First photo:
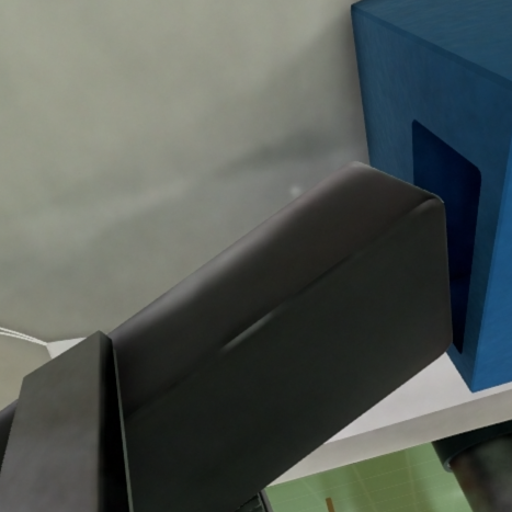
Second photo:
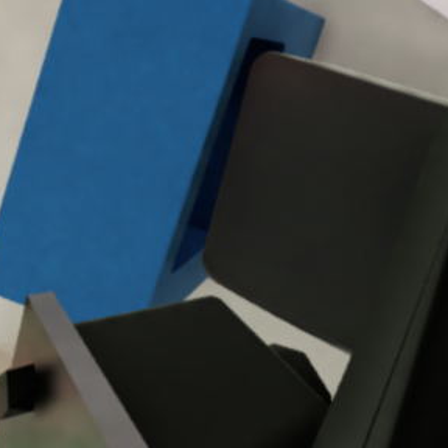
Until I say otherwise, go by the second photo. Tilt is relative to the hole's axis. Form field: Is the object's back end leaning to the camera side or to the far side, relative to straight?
The back end leans 19.1° to the camera side.
